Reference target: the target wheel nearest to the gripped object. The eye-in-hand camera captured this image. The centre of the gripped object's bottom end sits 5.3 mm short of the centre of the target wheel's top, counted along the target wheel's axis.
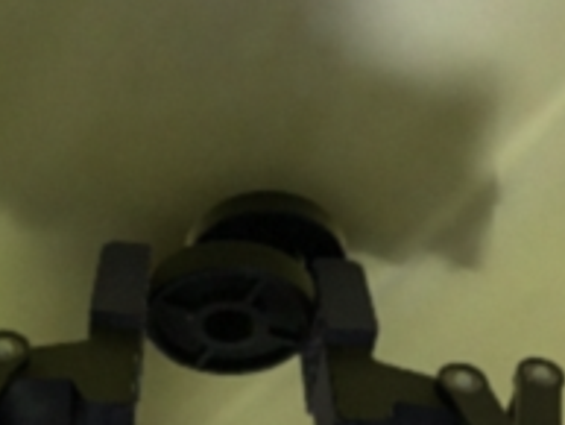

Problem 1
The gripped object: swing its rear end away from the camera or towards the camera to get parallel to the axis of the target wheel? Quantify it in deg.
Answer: 6.9° towards
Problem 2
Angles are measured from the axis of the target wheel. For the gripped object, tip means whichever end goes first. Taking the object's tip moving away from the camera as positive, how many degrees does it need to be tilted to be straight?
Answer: 6.9°
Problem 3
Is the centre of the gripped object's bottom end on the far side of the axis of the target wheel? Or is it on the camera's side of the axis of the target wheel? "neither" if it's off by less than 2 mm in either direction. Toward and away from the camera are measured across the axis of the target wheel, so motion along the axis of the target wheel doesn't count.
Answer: neither
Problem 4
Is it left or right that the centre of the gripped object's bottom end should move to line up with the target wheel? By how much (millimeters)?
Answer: 5.9 mm right
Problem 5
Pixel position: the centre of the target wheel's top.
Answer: [266, 276]
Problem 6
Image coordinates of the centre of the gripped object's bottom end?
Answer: [229, 296]
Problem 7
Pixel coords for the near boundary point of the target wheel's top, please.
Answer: [266, 210]
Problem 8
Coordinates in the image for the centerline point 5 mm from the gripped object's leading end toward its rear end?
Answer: [229, 320]
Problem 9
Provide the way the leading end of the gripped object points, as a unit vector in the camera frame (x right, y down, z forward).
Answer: [0.00, -0.50, 0.86]
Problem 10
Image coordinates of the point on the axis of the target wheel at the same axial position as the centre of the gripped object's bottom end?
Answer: [267, 298]
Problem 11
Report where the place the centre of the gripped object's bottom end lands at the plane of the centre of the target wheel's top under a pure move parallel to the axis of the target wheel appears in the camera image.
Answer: [230, 275]
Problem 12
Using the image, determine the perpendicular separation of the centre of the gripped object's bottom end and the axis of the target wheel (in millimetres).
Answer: 5.9
